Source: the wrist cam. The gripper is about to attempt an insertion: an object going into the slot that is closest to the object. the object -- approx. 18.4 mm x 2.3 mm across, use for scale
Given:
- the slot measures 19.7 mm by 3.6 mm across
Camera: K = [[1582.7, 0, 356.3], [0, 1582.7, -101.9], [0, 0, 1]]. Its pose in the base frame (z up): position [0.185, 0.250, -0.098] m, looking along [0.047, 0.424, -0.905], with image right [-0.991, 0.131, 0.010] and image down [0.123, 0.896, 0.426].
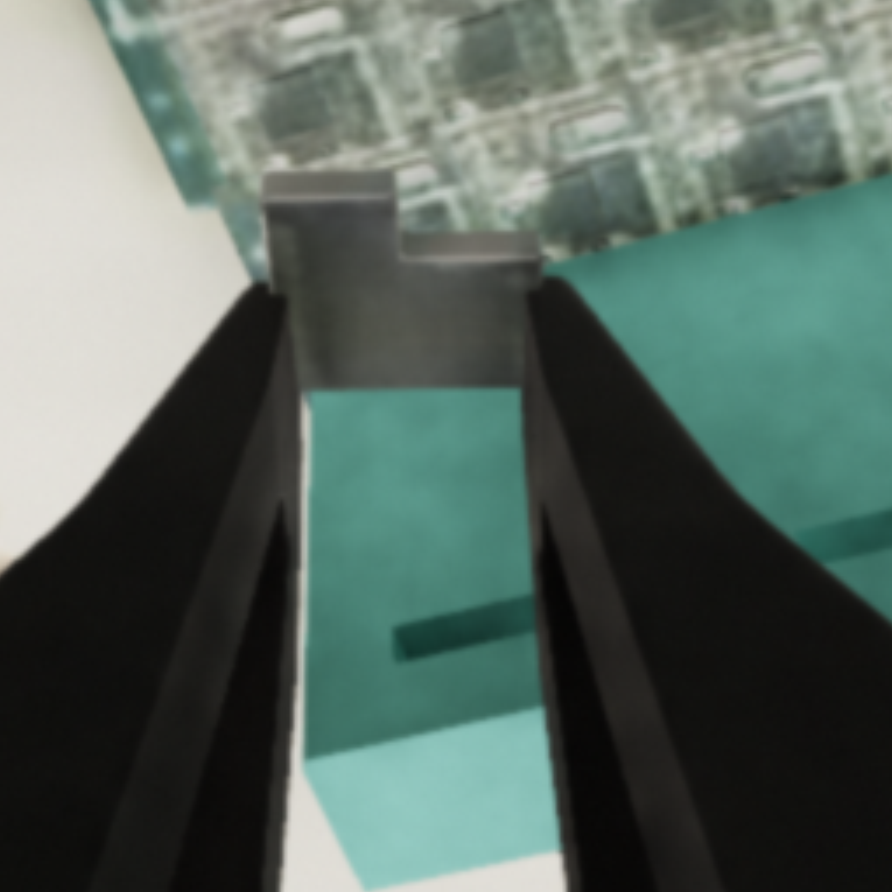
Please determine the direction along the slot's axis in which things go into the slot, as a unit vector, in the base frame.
[-0.18, 0.98, 0.00]
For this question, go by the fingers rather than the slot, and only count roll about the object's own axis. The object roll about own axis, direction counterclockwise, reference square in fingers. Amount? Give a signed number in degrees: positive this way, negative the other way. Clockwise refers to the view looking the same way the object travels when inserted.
0
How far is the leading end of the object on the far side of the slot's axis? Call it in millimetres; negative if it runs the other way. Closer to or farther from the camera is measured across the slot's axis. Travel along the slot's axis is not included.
-1.7
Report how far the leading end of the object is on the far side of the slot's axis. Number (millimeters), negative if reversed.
-1.7
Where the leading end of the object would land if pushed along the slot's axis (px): [513, 635]
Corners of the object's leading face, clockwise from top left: [283, 366], [538, 363], [540, 390], [282, 394]
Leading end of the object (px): [410, 378]
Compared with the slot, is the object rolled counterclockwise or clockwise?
Clockwise
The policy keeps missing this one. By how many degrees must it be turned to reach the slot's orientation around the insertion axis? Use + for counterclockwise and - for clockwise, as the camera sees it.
4°
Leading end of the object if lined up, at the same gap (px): [408, 362]
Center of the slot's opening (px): [510, 617]
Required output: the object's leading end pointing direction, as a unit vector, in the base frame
[0.08, 0.98, -0.19]
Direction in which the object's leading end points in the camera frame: [0.05, 0.80, 0.59]
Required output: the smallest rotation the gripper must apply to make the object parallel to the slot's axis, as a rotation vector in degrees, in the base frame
[11, 2, 15]
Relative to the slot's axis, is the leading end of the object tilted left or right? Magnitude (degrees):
12° left
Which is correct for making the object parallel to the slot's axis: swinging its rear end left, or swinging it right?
Left
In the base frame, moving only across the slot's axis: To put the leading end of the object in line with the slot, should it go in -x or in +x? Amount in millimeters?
0.1 mm +x
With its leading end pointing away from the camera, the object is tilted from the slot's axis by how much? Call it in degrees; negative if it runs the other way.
14
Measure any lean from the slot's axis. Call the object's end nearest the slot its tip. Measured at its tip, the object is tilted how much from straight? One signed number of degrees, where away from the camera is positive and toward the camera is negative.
+14°
